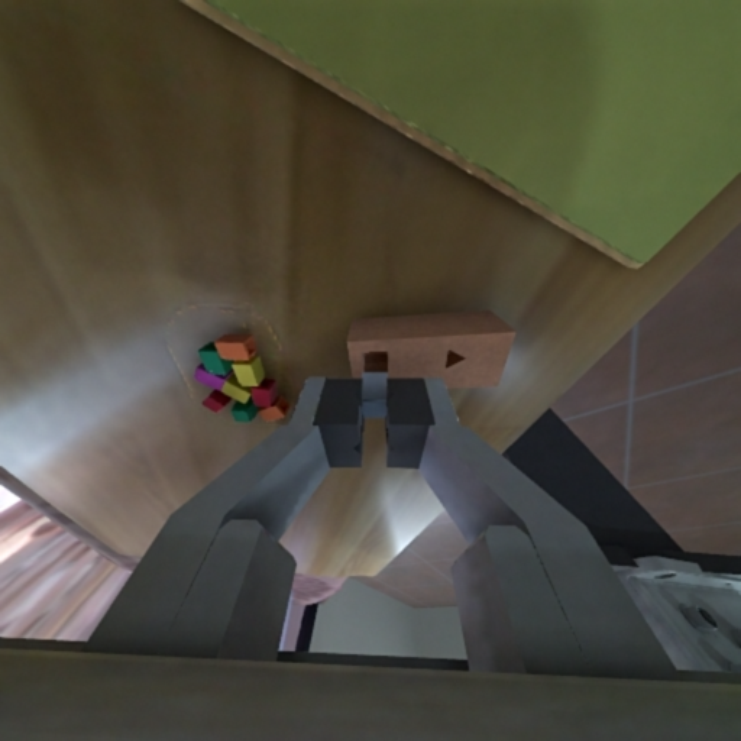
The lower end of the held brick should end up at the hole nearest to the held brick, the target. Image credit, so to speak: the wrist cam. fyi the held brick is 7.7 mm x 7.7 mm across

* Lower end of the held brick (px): (375, 381)
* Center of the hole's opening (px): (375, 363)
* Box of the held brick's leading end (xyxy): [362, 372, 387, 390]
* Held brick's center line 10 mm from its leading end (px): (374, 406)
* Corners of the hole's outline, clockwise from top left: (361, 352), (387, 351), (388, 372), (363, 373)
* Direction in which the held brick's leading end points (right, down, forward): [0.03, -0.63, 0.77]
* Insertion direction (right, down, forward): [0.03, -0.57, 0.82]
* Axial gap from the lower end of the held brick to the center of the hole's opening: 6.9 mm
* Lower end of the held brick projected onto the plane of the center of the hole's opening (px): (375, 369)
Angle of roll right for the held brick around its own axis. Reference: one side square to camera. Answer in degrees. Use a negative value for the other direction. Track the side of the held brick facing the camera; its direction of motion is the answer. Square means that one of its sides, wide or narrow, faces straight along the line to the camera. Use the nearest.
-1.6
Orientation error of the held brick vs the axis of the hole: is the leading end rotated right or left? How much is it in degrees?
Left, 0.1 degrees
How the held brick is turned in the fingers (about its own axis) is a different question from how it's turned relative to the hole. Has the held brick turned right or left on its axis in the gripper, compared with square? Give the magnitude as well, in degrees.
Left, 0.6 degrees
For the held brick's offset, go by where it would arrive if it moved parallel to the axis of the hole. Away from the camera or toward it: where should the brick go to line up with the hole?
Toward it
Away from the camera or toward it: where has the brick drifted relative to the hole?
Away from it
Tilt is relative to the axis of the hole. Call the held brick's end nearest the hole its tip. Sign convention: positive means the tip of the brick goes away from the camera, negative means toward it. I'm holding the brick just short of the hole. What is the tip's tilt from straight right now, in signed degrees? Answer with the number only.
-4.8
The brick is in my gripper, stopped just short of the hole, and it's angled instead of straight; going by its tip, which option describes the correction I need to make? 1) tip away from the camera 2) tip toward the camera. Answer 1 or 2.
1
